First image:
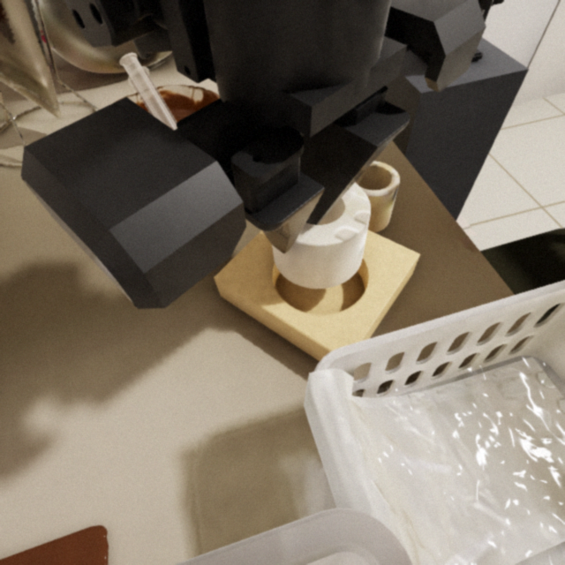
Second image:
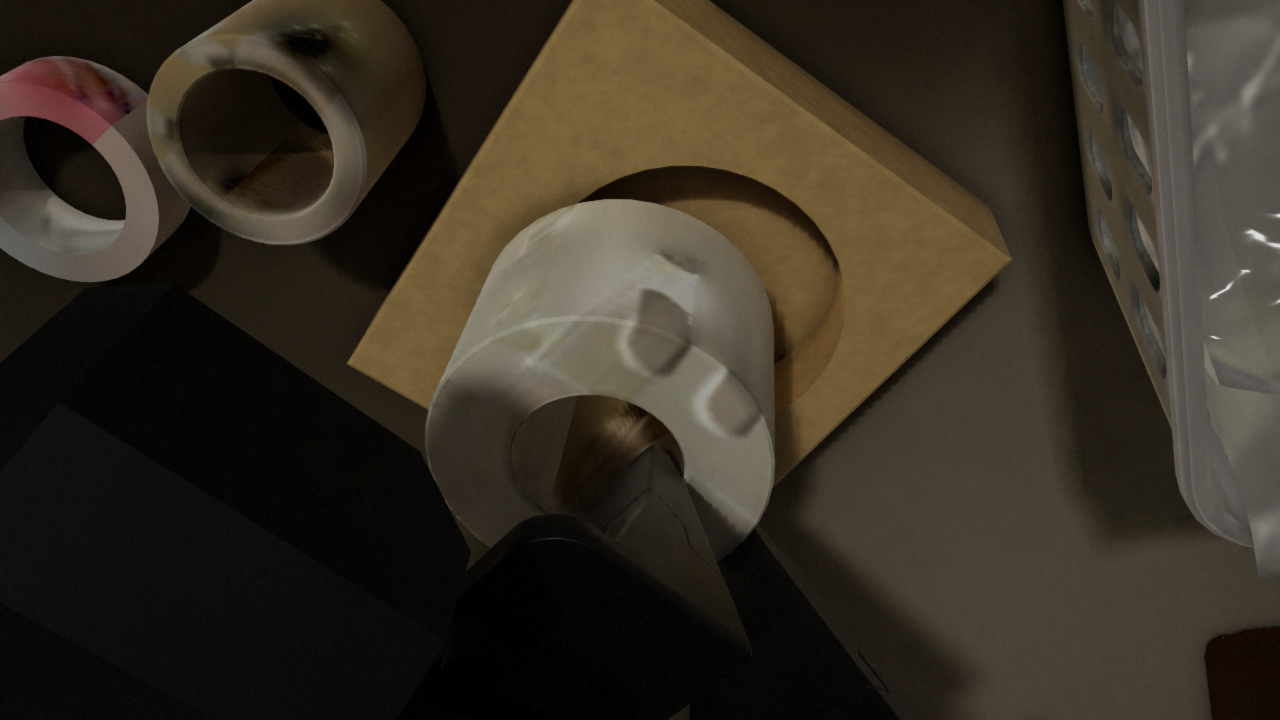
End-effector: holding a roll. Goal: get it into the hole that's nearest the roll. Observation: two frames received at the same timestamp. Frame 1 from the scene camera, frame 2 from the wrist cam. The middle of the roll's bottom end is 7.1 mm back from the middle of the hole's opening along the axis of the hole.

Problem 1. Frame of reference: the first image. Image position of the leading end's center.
(317, 252)

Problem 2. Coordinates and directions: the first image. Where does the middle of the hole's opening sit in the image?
(320, 272)

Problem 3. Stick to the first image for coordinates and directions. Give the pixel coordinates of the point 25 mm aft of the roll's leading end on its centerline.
(318, 226)

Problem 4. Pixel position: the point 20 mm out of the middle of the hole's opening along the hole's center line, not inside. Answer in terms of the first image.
(320, 254)

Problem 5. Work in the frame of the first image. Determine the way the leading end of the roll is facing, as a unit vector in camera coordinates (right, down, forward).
[0.07, 0.57, 0.82]

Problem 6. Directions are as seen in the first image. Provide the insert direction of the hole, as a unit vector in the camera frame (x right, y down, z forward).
[0.06, 0.57, 0.82]

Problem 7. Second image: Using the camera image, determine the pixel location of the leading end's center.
(625, 333)

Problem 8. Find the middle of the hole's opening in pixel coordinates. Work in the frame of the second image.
(687, 311)

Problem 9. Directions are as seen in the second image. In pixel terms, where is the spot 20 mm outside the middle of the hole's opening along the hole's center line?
(681, 365)

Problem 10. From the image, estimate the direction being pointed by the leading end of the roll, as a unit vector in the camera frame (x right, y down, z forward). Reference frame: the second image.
[0.10, -0.56, 0.82]

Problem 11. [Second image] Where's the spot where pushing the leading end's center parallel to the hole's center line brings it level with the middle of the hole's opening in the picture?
(629, 315)

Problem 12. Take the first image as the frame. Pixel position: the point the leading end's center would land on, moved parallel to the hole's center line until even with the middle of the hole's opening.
(317, 258)

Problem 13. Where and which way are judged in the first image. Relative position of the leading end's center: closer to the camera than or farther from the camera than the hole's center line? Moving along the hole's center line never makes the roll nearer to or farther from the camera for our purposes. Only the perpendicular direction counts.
farther

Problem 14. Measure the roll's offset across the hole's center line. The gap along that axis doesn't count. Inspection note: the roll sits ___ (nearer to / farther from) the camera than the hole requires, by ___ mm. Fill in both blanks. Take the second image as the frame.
Farther from, 3.2 mm

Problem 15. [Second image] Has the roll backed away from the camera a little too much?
Yes
